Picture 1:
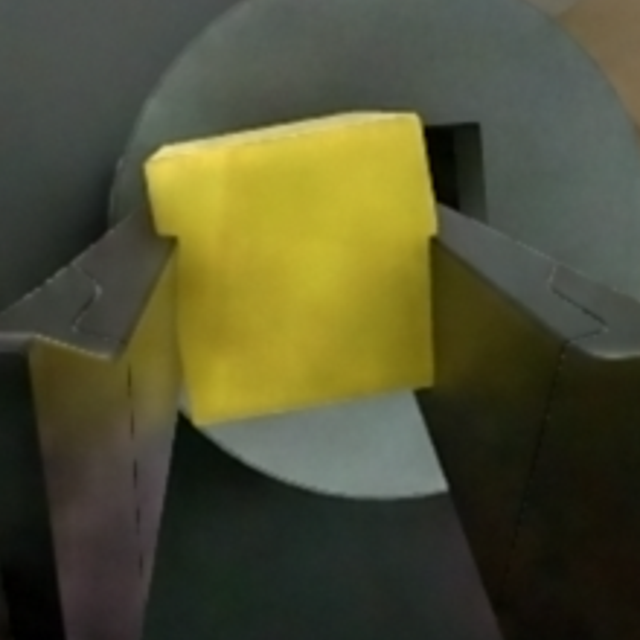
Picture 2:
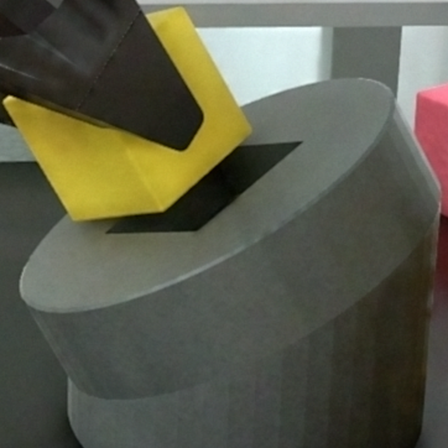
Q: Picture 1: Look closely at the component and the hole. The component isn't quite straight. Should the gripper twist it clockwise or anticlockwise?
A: clockwise

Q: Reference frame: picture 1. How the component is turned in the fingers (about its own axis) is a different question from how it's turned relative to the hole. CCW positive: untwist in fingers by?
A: -10°

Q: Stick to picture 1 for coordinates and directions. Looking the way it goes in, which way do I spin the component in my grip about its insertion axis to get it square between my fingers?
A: Clockwise

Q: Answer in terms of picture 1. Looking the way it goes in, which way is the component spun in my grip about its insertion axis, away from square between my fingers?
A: Counterclockwise

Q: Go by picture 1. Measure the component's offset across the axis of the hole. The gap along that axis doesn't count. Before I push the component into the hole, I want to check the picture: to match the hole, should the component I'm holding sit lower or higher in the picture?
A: lower

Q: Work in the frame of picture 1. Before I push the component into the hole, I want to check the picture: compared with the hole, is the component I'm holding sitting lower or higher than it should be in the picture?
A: higher

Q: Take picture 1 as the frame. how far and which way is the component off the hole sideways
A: 19.3 mm left
